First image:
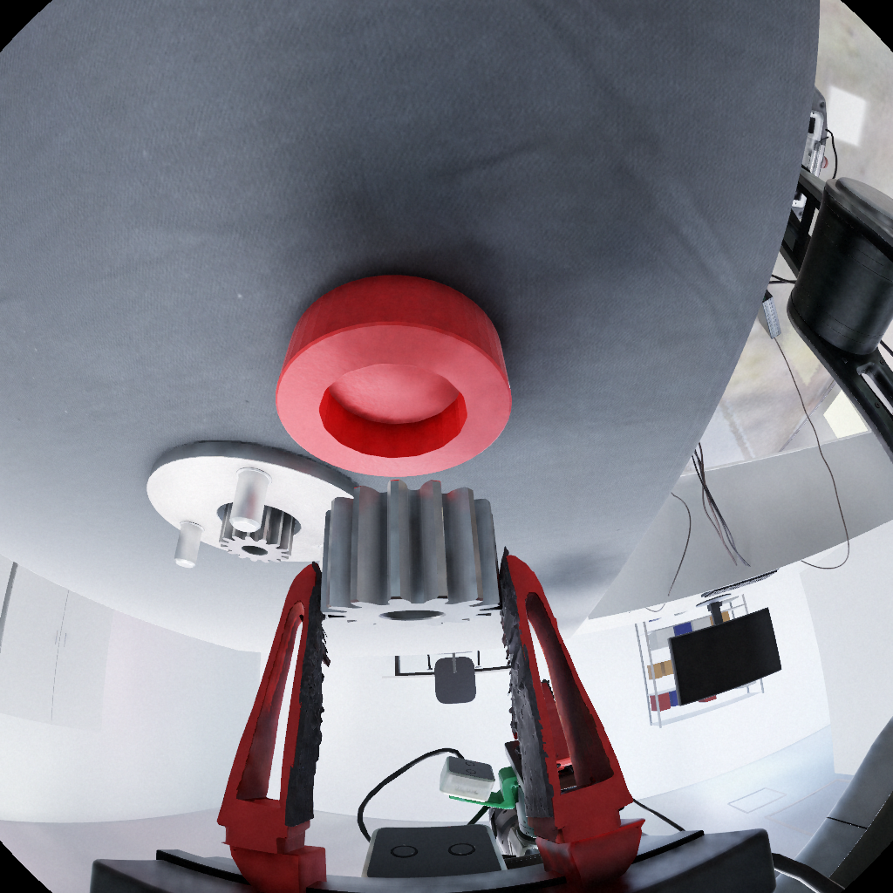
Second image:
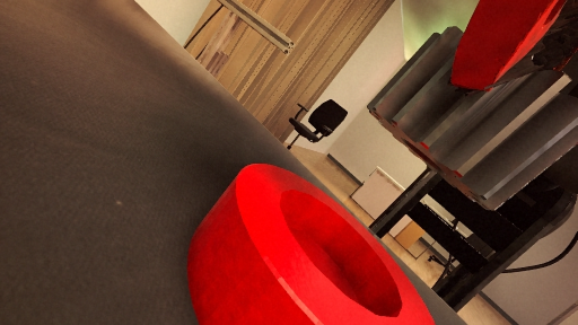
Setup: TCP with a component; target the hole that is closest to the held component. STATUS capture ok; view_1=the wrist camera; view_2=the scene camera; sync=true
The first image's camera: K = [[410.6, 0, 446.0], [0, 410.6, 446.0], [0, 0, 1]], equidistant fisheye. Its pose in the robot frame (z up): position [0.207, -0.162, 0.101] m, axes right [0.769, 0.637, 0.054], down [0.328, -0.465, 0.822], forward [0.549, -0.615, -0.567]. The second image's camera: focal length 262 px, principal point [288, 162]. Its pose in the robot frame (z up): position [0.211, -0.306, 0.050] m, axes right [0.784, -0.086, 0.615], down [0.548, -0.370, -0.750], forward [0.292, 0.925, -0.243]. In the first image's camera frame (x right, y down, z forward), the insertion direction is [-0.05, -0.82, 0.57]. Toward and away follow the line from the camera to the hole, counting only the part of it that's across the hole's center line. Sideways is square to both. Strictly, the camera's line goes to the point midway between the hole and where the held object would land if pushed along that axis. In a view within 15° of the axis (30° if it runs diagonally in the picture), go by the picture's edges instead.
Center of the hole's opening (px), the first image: [393, 417]
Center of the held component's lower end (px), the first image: [409, 517]
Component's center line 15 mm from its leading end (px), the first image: [410, 573]
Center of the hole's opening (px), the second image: [340, 242]
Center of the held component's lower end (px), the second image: [422, 155]
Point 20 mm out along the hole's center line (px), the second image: [387, 194]
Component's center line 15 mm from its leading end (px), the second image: [465, 115]
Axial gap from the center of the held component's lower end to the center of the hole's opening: 34 mm
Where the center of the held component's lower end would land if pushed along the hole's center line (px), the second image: [342, 237]
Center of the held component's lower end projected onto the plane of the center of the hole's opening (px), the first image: [408, 413]

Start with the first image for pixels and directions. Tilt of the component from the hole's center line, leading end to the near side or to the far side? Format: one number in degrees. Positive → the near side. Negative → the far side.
2.1

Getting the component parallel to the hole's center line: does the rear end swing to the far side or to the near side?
Near side

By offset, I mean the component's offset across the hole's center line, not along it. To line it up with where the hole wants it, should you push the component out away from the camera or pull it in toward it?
Push out
